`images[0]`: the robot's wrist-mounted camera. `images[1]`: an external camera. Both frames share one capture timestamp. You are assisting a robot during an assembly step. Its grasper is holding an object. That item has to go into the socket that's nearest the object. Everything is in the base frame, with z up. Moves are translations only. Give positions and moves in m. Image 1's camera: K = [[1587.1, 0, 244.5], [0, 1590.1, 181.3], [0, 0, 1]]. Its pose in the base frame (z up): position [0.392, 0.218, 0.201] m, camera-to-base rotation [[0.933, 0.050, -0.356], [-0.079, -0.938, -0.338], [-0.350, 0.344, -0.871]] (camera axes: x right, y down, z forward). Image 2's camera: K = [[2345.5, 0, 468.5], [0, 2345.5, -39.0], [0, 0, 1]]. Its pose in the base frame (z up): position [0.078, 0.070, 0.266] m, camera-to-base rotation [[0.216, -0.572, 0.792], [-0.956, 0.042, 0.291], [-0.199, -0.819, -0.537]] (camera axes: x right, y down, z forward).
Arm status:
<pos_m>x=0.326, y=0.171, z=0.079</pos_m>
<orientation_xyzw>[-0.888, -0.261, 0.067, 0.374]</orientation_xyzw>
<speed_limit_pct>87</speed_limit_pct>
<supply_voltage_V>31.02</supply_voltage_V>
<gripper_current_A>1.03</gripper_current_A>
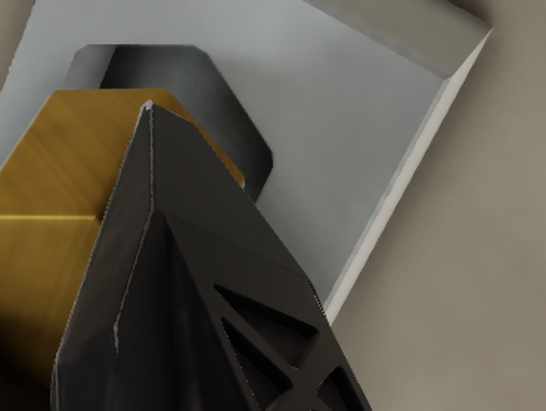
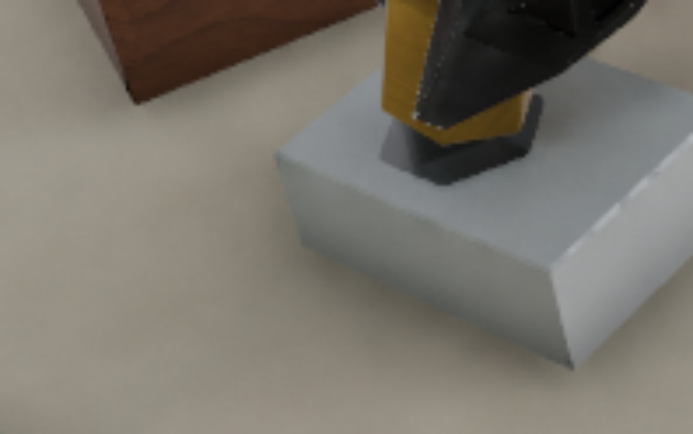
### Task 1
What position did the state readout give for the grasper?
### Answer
x=0.326, y=0.171, z=0.079
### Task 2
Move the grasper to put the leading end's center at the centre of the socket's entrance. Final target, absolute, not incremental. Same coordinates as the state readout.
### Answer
x=0.326, y=0.171, z=0.074
